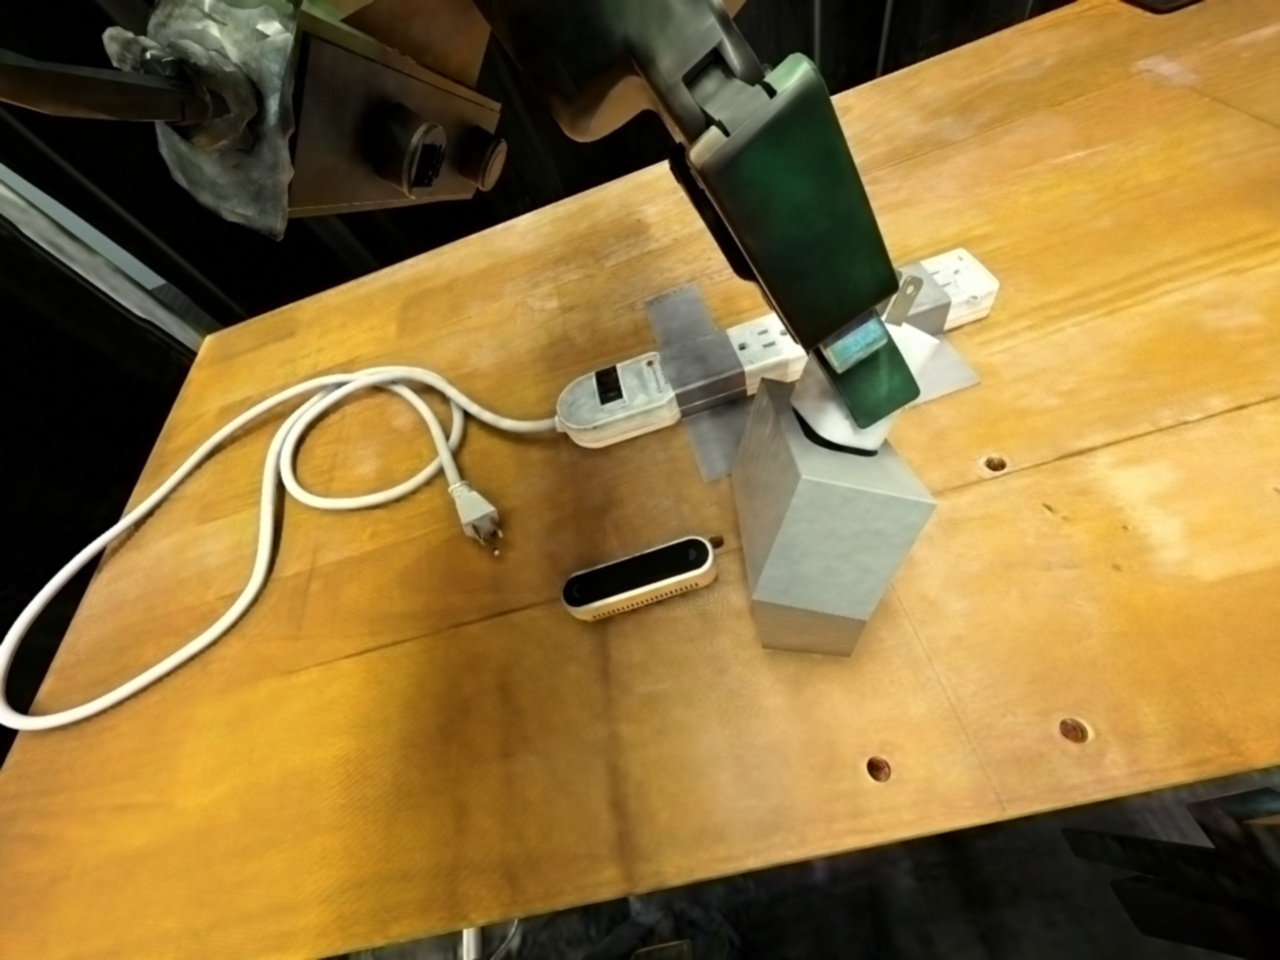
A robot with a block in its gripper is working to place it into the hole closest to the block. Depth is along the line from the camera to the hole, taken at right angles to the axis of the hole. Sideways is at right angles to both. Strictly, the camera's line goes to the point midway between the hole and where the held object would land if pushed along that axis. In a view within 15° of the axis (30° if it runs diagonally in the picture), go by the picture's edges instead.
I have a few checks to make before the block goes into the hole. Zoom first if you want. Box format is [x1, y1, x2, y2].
[700, 220, 970, 490]
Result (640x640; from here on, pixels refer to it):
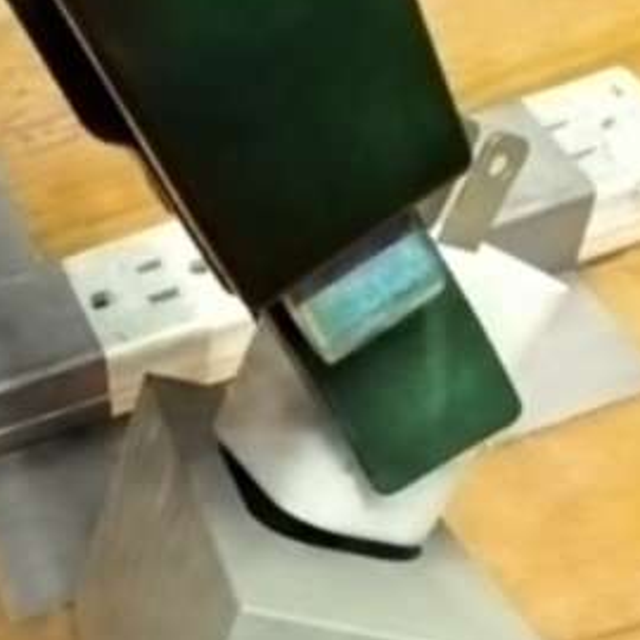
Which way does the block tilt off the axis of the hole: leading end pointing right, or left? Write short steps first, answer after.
Leading end at (312, 479)
50 mm back along its center line: (462, 178)
If it were straight, that would be at (441, 173)
The difference has a component of 21.8 px right
At about 7.24 px/mm, that's 21.8 / 7.24 = 3.0 mm
Its rear end leans asin(3.0 / 50) = 3° that way, so its leading end points left
Answer: Left
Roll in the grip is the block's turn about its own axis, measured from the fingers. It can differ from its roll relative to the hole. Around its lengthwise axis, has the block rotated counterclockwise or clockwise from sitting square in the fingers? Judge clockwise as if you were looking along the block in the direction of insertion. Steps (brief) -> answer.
Across its leading end, its midline runs from (241, 465) to (381, 493)
Square in the fingers, that would run from (236, 459) to (387, 500)
So it's rolled about 11° counterclockwise
Answer: Counterclockwise
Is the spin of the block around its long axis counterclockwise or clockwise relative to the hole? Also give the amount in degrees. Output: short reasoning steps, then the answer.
Across its leading end, its midline runs from (241, 465) to (381, 493)
Matched to the hole, that would run from (236, 459) to (387, 499)
So it's rolled about 10° counterclockwise
Answer: 10 degrees counterclockwise
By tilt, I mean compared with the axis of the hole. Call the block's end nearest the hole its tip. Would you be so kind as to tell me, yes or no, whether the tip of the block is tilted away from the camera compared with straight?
No
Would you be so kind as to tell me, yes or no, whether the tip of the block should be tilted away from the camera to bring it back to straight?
Yes
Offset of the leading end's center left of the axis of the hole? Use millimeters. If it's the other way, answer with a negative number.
+0.9
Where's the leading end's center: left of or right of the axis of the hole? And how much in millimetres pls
0.9 mm left
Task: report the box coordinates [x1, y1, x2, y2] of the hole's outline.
[217, 436, 419, 561]
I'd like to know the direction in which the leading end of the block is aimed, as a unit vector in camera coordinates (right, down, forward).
[-0.24, 0.83, 0.51]
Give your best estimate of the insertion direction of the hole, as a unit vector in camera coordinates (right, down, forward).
[-0.17, 0.84, 0.52]
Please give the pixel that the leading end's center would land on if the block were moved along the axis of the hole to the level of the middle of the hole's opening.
(309, 487)
